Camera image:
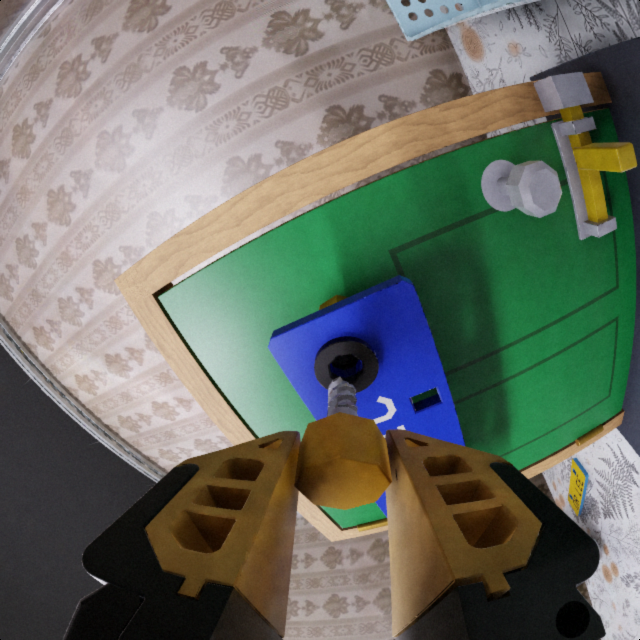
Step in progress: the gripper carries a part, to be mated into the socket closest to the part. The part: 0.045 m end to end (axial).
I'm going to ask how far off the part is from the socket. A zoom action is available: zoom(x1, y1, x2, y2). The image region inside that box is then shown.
zoom(260, 300, 420, 460)
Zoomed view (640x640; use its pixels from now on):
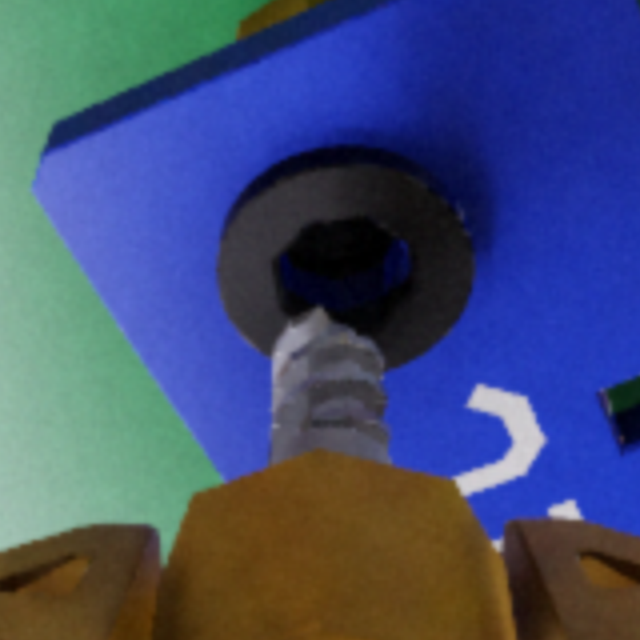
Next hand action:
Shift the part 1.9 mm right and 5.8 mm to the near side. Then guide it straight in.
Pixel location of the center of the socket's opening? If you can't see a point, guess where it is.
(345, 278)
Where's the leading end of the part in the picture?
(328, 345)
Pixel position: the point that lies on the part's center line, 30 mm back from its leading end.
(330, 586)
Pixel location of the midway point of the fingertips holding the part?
(336, 575)
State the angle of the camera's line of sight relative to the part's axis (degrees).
37°
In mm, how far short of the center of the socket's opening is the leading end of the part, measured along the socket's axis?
2.6 mm
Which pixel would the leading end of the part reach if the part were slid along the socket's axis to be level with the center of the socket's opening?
(327, 329)
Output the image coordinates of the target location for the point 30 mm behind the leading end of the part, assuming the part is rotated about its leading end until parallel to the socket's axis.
(335, 585)
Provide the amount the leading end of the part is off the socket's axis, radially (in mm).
6.1 mm
